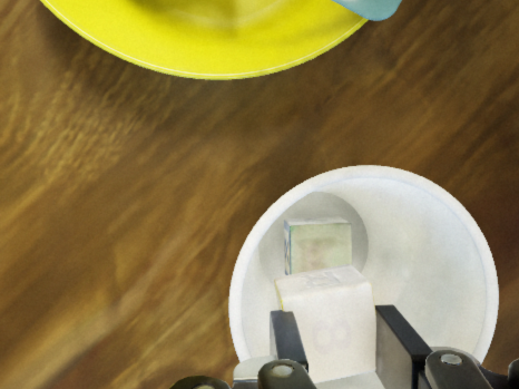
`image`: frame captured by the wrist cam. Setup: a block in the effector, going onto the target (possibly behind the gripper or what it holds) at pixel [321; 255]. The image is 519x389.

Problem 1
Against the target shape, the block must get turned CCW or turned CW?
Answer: CW
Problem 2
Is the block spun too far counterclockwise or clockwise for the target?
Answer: Counterclockwise
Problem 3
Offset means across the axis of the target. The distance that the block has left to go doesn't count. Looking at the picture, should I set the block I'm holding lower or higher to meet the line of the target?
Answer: higher
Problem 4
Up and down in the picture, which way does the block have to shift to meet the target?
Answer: Up
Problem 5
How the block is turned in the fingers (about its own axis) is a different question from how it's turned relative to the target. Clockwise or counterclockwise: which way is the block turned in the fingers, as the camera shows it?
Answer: counterclockwise
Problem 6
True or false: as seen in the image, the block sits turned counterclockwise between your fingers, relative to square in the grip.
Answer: True
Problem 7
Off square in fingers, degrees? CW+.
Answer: -8°
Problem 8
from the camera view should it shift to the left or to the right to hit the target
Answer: to the right
